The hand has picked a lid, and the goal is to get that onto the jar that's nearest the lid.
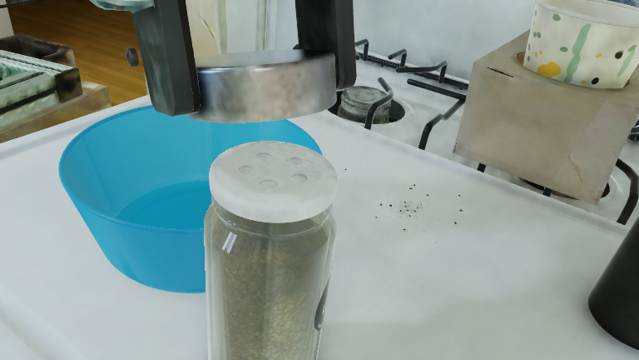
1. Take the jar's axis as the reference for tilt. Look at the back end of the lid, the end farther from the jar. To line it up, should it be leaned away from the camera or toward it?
Toward it
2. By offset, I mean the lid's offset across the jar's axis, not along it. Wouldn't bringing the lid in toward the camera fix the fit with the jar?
Yes
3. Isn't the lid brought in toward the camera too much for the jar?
No
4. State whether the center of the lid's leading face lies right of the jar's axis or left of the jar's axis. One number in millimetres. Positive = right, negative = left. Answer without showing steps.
-5.0
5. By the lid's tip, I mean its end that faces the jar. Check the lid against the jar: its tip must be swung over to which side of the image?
Left
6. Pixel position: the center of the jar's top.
[274, 169]
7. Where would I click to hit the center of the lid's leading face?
[260, 106]
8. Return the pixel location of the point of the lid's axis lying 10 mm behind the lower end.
[257, 71]
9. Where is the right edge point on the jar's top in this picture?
[338, 172]
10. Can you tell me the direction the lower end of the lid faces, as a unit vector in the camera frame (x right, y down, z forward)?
[0.05, 0.94, 0.34]
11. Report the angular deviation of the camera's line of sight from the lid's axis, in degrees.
79
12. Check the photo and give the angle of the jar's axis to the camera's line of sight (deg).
59
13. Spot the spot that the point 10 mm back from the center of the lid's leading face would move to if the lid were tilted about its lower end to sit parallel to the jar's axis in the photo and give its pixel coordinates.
[262, 73]
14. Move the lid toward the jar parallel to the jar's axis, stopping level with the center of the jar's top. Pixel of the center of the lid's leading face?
[258, 156]
